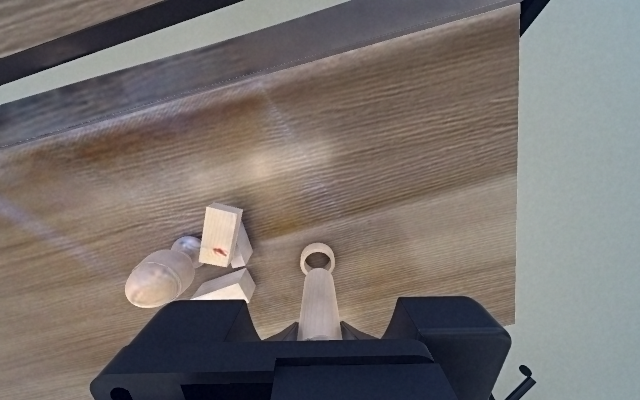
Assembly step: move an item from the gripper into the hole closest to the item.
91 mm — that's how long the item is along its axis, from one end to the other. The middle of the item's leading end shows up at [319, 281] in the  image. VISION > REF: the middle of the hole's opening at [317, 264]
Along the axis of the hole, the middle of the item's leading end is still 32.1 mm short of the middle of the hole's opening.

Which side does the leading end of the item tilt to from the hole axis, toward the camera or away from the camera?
Away

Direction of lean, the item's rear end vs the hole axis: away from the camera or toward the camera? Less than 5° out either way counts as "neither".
Toward

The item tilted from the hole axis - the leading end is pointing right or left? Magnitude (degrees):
1° right
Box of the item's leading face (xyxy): [304, 268, 333, 295]
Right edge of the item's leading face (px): [333, 281]
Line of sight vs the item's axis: 28°
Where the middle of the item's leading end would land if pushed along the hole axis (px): [318, 264]
